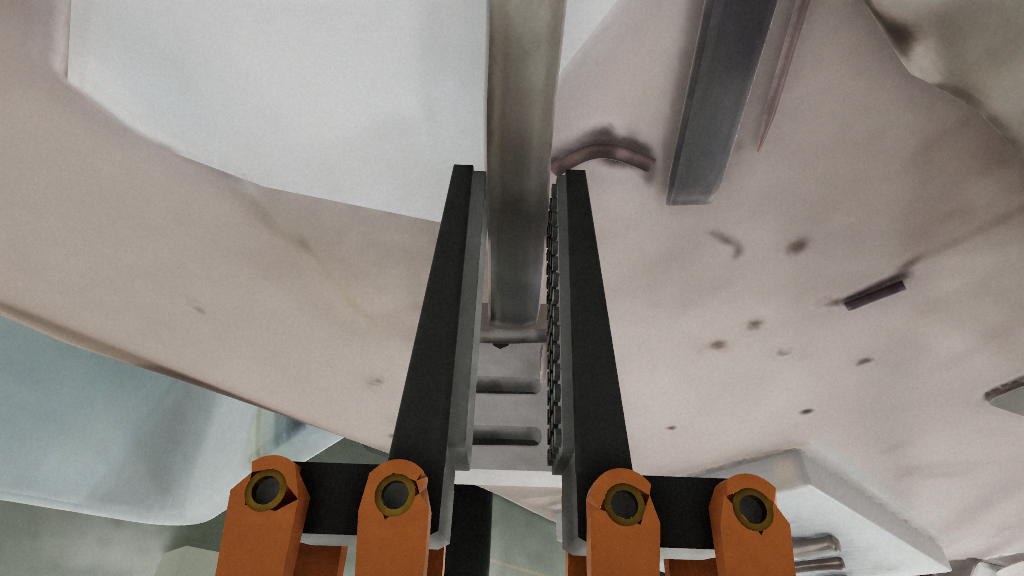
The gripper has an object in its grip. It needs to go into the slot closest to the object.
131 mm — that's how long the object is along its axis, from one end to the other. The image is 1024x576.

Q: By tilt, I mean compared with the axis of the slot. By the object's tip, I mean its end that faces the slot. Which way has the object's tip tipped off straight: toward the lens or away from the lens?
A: Toward the lens, by 7°.
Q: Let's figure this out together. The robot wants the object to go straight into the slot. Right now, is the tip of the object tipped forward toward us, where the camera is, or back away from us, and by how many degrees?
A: Forward toward us, 7 degrees.
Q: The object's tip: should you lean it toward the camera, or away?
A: away
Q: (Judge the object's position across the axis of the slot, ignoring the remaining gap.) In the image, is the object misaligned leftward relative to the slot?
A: No
